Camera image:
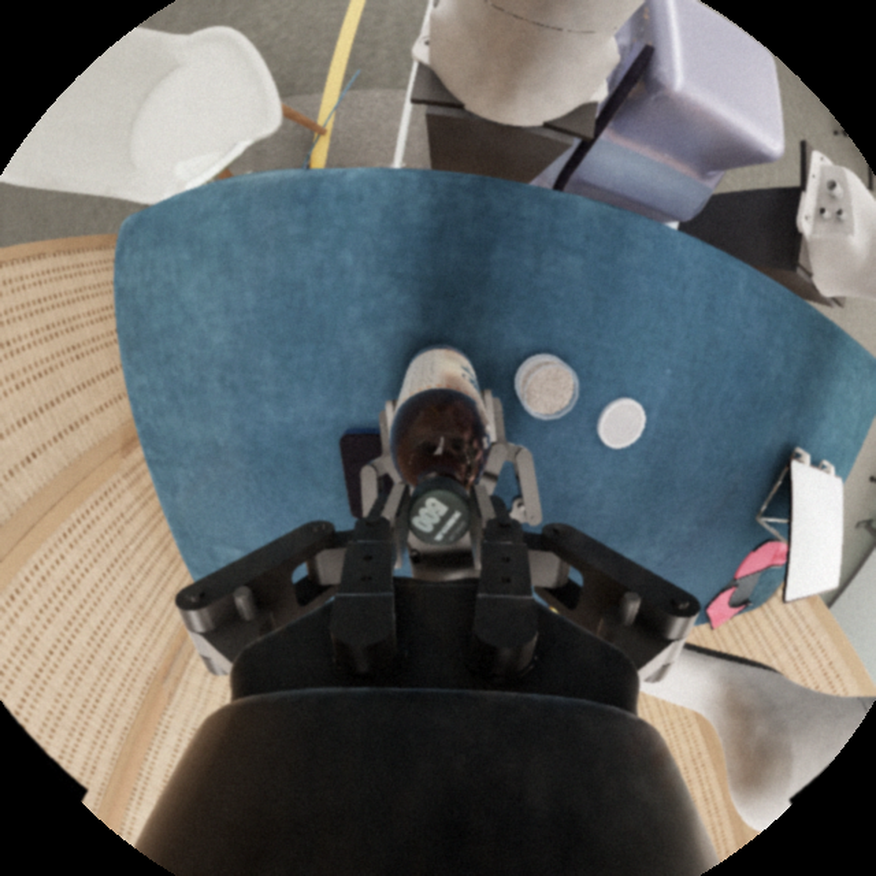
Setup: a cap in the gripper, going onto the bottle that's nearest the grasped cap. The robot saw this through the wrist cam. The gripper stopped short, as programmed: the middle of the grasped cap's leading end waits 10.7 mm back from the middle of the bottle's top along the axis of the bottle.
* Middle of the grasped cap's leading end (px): (439, 504)
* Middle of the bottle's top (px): (439, 492)
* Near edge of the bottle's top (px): (439, 471)
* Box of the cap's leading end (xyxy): [410, 476, 469, 530]
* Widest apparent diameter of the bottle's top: 49 px
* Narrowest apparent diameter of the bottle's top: 39 px
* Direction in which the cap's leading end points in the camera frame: [0.02, -0.23, 0.97]
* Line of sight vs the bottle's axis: 36 deg
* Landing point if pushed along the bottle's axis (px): (439, 491)
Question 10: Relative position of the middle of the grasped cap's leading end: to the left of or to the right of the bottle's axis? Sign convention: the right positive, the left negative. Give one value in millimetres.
0
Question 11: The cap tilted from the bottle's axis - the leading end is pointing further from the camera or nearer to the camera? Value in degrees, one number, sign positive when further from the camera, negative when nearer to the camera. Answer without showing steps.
14
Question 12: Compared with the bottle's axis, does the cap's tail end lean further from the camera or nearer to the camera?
Nearer
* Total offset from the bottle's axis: 1 mm
